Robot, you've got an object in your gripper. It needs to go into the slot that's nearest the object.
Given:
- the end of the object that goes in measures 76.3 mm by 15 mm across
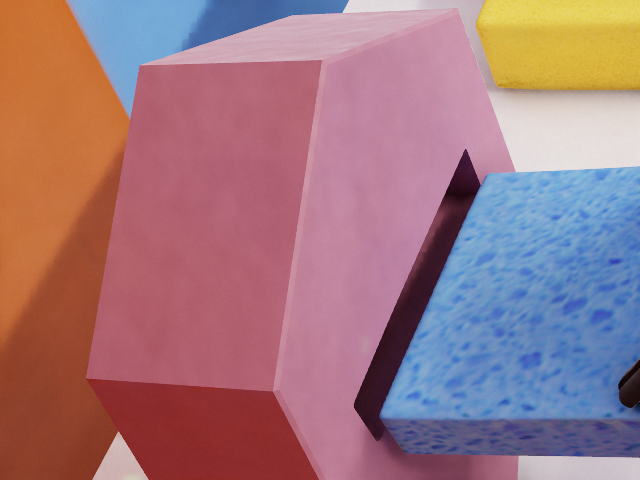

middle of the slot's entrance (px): x=422, y=291
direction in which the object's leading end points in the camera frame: [-0.87, 0.03, 0.49]
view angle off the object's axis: 64 degrees
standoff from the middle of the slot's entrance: 2.1 mm
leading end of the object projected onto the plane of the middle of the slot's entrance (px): x=433, y=309
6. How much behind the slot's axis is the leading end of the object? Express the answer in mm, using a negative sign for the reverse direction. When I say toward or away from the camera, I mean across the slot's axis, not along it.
5.6
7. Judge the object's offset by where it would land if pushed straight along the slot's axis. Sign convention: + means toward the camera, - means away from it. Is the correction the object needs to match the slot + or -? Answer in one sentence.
The correction is +.
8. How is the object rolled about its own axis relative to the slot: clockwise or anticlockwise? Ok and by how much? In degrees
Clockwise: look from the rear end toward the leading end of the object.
2 degrees clockwise
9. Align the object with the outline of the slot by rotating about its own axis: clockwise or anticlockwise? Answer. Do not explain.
anticlockwise
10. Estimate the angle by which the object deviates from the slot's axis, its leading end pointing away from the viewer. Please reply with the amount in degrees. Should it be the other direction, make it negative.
1
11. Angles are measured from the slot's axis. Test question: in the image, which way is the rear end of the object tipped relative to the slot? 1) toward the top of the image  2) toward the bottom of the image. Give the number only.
1
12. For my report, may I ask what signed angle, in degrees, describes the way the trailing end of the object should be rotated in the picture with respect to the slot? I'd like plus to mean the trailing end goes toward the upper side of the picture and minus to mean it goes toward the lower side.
-3°
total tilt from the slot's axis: 3 degrees
